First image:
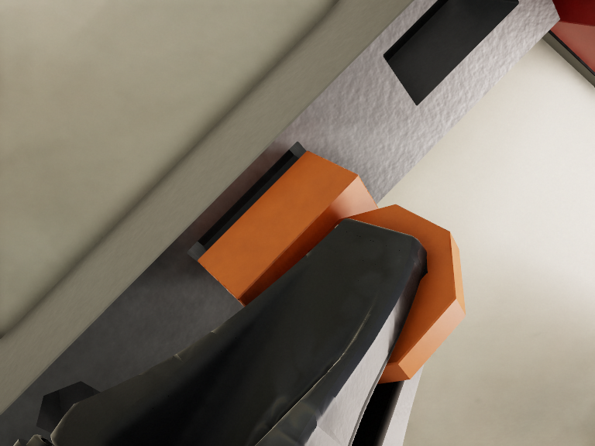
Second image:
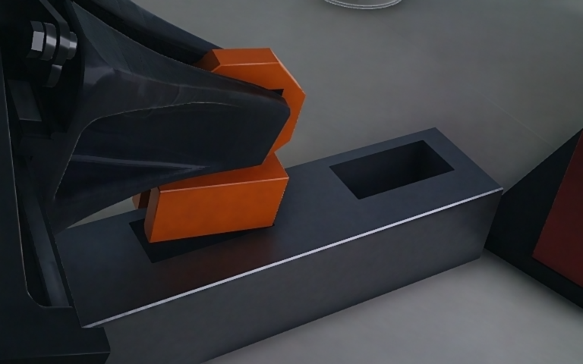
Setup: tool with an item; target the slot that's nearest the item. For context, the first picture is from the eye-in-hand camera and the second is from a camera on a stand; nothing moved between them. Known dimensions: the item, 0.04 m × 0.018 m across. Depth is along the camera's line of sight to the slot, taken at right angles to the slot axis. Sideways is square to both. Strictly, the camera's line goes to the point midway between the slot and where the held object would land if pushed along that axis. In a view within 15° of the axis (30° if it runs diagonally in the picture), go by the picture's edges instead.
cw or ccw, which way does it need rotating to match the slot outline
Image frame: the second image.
ccw
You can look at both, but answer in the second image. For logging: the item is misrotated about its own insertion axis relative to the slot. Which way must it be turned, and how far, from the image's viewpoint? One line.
counterclockwise 5 degrees
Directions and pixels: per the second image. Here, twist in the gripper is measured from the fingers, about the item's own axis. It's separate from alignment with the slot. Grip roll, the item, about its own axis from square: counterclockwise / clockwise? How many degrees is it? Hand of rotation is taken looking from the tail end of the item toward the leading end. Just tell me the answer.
0°
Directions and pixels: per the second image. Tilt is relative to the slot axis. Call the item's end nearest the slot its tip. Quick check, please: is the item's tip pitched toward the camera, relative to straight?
No
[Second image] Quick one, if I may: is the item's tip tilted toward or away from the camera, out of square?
Away
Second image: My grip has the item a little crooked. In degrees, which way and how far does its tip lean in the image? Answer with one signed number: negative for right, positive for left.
9°
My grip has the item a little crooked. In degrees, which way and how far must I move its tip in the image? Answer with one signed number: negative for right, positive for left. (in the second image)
-9°
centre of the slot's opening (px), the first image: (264, 218)
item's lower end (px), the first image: (270, 225)
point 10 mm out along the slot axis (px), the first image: (278, 233)
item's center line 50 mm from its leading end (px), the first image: (400, 316)
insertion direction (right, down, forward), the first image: [-0.41, -0.39, 0.83]
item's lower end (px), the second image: (203, 213)
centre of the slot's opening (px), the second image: (202, 224)
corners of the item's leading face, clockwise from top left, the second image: (131, 199), (251, 186), (272, 226), (148, 243)
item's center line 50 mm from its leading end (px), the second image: (238, 83)
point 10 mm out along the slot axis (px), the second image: (203, 199)
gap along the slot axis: 4.6 mm
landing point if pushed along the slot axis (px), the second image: (202, 224)
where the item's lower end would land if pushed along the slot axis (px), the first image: (264, 218)
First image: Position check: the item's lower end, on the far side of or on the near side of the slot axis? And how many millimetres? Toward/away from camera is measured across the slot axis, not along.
0.0 mm
